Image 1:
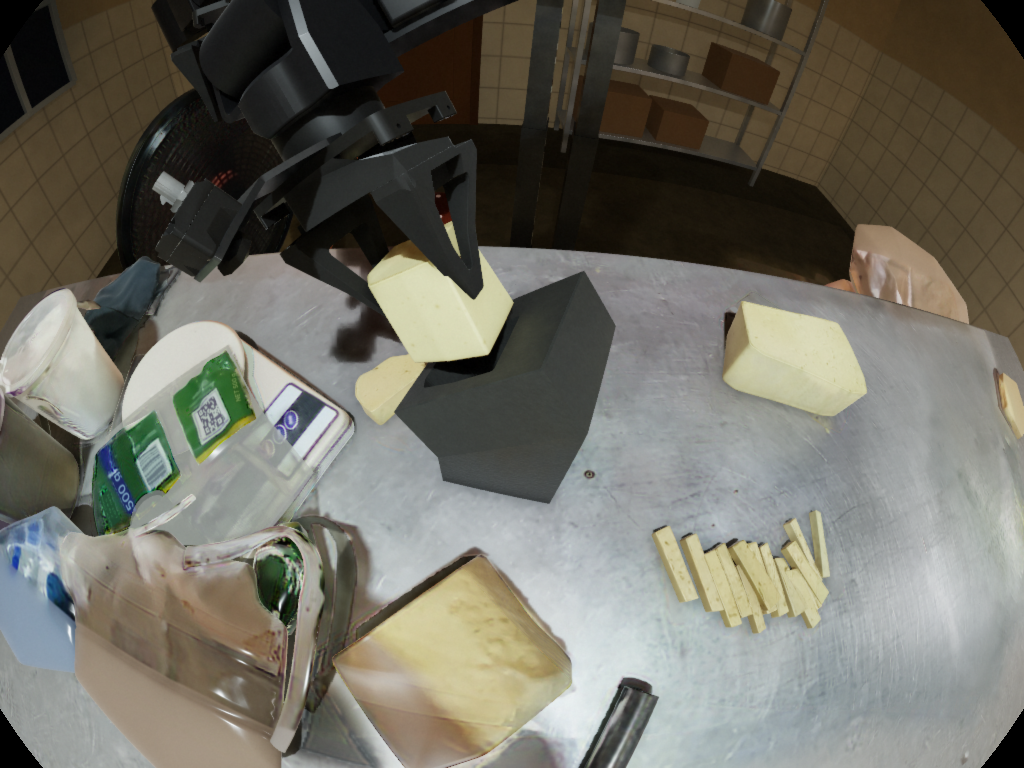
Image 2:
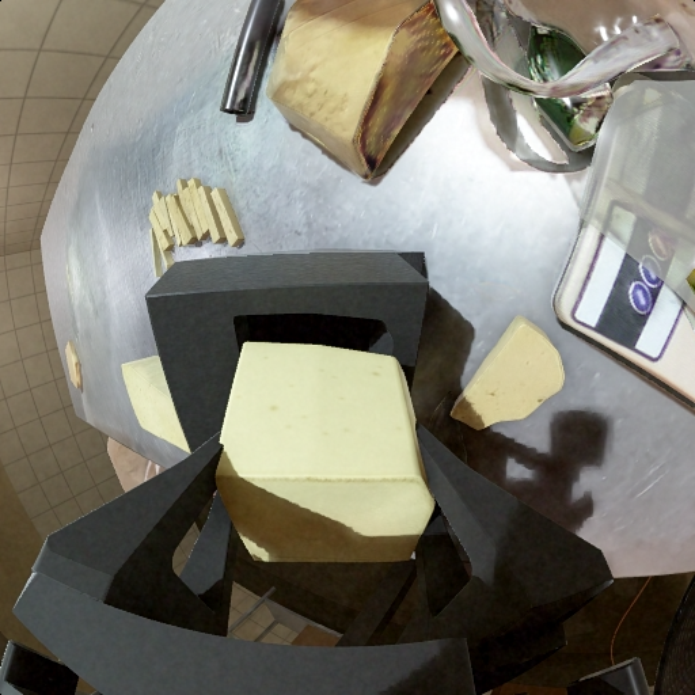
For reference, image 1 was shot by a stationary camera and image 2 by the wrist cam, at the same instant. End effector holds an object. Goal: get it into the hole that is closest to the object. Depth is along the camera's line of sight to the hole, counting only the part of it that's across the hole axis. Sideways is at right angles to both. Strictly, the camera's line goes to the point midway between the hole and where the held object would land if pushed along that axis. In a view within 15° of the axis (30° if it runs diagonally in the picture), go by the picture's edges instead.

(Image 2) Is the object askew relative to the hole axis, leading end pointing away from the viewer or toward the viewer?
away
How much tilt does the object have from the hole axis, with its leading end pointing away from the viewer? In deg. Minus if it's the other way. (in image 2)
2
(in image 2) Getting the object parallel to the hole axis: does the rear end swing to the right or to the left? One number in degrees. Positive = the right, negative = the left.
9
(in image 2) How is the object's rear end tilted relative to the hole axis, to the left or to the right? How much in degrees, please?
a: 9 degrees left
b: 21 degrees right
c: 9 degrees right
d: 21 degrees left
a
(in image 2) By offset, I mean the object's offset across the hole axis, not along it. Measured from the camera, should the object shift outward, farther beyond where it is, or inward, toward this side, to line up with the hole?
Inward
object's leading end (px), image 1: [460, 336]
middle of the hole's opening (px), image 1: [467, 355]
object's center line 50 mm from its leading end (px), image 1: [417, 265]
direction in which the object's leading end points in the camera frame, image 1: [0.42, 0.72, 0.55]
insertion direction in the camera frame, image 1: [0.54, 0.71, 0.45]
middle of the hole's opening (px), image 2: [317, 367]
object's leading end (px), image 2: [326, 396]
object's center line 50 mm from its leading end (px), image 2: [322, 500]
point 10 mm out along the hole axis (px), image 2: [320, 381]
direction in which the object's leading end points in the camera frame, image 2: [-0.02, -0.50, 0.87]
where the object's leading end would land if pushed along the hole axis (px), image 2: [323, 382]
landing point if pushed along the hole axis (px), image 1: [469, 348]
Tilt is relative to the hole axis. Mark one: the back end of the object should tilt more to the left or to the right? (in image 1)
left
